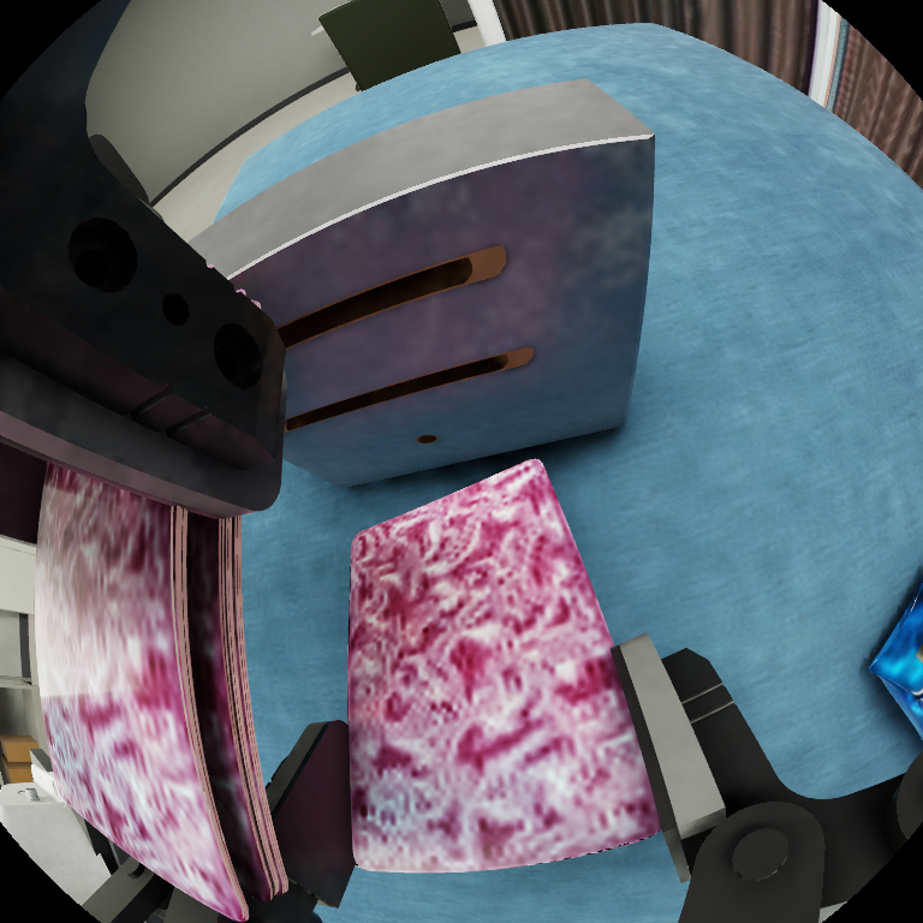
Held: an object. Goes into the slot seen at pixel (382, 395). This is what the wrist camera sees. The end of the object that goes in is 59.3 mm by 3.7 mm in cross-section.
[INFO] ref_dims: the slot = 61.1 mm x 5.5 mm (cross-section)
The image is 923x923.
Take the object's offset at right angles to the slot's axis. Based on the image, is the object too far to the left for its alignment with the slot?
No
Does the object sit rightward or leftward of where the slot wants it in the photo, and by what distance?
Rightward, 12.1 mm
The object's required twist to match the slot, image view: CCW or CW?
CW
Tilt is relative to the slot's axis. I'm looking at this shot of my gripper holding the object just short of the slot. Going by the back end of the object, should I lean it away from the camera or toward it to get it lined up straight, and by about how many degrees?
Away from the camera, 28°
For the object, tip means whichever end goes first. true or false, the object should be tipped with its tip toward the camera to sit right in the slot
true
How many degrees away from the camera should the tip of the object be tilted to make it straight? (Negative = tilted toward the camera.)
-28°
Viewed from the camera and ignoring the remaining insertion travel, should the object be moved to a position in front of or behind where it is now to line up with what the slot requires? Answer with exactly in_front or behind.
in_front
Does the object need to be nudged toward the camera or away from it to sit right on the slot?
Toward it
